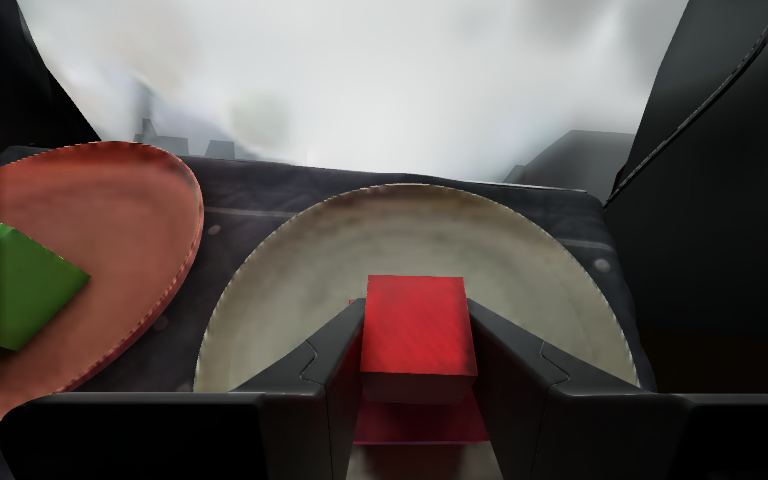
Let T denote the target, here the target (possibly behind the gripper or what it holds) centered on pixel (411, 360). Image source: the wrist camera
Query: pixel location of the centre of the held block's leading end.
(411,358)
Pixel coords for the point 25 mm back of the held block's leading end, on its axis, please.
(415,326)
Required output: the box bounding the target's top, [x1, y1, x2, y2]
[339, 295, 493, 442]
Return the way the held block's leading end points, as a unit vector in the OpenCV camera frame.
[0.01, 0.66, 0.75]
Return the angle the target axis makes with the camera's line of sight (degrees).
13 degrees
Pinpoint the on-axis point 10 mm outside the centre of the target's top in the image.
(413,353)
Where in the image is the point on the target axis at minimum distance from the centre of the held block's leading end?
(412,357)
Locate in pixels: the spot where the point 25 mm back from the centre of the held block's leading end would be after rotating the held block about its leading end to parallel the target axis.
(414,337)
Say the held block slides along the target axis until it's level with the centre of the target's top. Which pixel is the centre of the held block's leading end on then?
(410,361)
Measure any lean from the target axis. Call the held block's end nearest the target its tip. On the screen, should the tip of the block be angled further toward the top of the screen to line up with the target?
Yes
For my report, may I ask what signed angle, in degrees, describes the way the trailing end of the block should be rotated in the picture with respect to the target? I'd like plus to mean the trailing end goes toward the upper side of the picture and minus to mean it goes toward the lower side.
-7°
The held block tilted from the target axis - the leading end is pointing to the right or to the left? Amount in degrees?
left, 1 degree
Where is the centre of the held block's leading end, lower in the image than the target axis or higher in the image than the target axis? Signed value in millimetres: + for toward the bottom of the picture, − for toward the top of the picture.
0
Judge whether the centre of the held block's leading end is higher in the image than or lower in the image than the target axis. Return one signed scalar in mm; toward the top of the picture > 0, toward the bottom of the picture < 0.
0
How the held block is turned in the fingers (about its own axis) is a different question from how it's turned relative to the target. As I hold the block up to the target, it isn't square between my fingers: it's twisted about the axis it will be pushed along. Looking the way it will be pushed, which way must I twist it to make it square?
Counterclockwise
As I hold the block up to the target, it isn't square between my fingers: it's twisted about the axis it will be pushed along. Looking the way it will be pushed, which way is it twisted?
Clockwise
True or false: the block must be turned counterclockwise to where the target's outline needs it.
True
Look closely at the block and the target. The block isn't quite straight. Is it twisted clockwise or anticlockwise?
clockwise
